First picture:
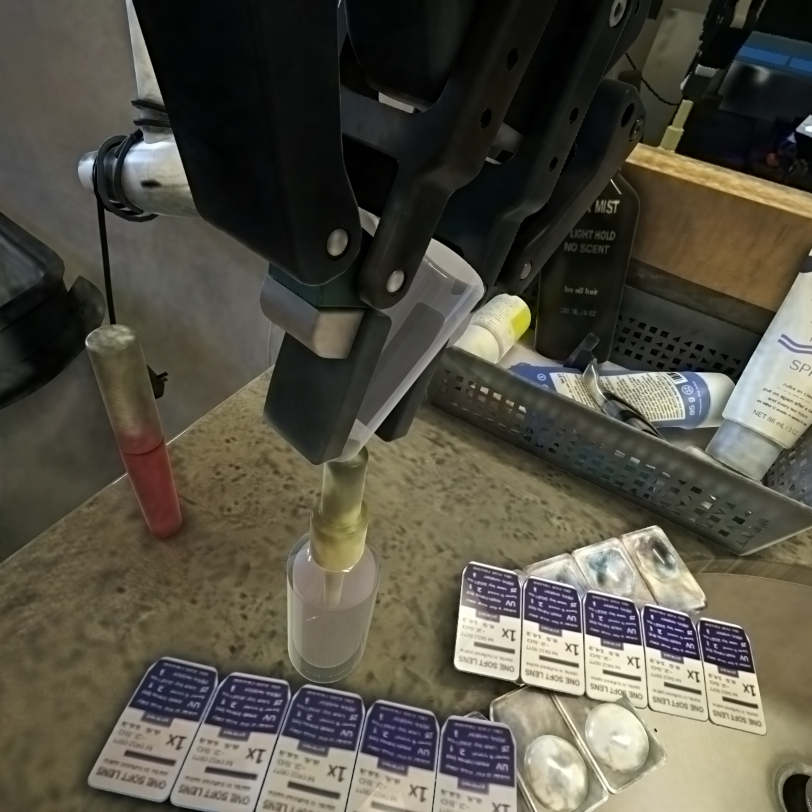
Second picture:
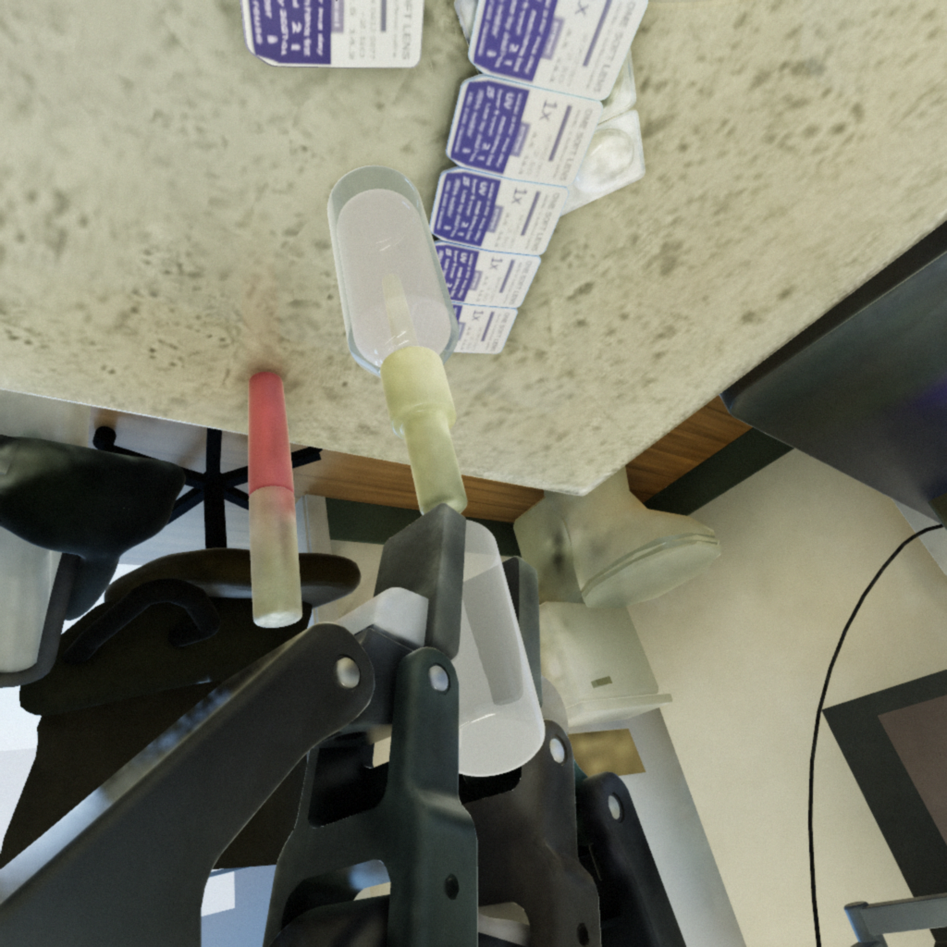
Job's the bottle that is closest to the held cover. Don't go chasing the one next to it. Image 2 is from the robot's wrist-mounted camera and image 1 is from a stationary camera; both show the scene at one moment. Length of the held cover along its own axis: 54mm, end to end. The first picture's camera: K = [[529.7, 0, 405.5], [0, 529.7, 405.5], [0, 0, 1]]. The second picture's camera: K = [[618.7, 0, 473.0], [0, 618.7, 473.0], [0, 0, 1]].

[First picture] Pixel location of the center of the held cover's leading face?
[324, 429]
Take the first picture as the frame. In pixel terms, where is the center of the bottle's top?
[347, 452]
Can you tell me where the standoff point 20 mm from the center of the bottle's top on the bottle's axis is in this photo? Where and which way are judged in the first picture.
[351, 398]
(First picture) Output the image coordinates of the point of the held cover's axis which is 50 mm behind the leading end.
[434, 274]
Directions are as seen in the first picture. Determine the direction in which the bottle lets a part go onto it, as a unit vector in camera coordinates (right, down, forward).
[-0.13, 0.72, 0.68]
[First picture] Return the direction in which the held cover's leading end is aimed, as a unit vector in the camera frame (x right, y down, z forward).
[-0.54, 0.68, 0.50]
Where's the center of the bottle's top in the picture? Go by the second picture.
[444, 509]
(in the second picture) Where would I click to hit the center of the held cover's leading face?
[455, 552]
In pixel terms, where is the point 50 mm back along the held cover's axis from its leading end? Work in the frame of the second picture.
[485, 728]
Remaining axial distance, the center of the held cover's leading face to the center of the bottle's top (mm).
9.2 mm
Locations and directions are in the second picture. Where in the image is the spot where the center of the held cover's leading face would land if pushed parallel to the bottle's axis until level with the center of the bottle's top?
[447, 520]
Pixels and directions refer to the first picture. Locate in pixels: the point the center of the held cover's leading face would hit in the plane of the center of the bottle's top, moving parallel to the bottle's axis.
[323, 453]
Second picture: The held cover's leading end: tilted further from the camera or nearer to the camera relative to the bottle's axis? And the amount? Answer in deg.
further, 26 deg
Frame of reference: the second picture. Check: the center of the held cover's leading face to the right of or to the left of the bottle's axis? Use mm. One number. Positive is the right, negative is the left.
0.1
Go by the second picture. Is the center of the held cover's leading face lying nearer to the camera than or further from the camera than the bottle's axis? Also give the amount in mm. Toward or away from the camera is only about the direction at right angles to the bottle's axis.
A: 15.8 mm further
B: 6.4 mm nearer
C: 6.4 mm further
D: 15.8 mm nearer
C
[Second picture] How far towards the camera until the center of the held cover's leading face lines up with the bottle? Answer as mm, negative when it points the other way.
6.4
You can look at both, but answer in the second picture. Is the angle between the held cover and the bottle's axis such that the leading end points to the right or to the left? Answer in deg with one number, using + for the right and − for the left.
2
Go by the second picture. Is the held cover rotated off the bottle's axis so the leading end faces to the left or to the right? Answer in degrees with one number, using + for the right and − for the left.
2
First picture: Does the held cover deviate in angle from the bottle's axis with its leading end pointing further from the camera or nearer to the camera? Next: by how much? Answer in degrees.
nearer, 5 deg
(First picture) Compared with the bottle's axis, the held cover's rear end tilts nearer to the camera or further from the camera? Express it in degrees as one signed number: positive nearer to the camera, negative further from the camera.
-5
